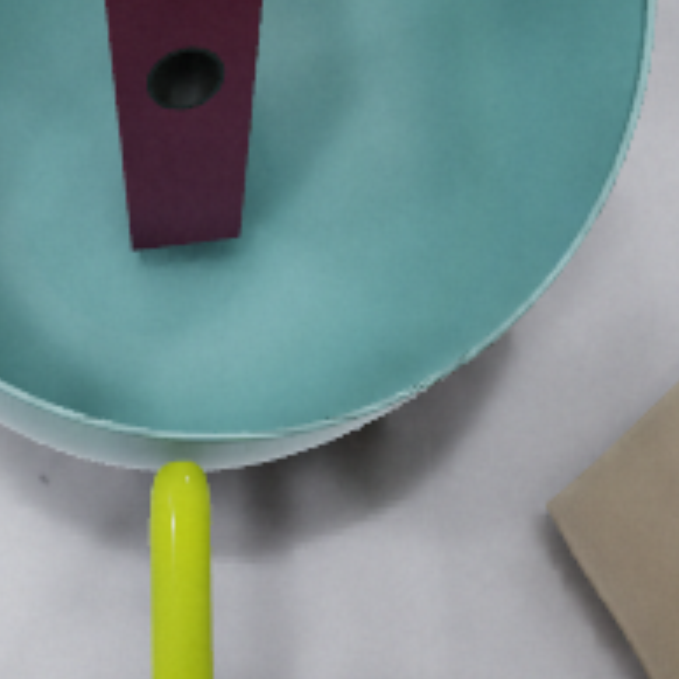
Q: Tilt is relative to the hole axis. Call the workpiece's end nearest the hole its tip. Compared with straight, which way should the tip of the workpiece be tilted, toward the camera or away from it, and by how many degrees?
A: Toward the camera, 2°
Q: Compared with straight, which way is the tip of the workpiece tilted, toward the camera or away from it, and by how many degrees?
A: Away from the camera, 2°
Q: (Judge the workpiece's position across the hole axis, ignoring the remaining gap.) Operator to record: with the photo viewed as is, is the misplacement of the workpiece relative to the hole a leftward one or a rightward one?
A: Leftward
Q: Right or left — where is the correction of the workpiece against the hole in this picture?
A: Right
